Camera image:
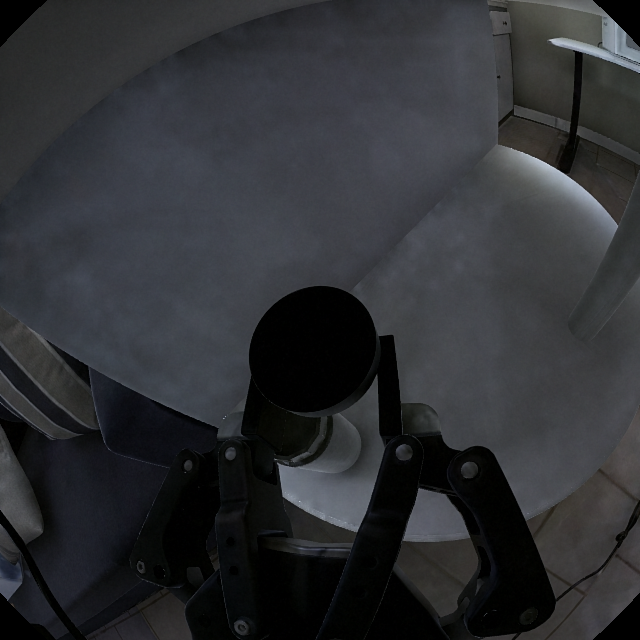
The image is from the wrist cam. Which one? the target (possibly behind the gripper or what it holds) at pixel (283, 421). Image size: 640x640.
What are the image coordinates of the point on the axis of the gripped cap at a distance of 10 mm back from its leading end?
(309, 344)
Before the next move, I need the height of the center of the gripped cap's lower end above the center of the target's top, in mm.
39
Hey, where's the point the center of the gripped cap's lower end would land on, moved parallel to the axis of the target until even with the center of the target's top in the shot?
(344, 388)
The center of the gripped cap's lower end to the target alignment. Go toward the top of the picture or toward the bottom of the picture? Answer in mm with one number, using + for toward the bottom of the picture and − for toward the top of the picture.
14
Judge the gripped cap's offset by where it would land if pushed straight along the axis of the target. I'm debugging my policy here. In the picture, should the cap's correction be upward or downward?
Downward
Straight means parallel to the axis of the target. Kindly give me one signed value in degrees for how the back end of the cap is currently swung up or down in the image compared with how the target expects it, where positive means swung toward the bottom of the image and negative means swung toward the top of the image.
+5°
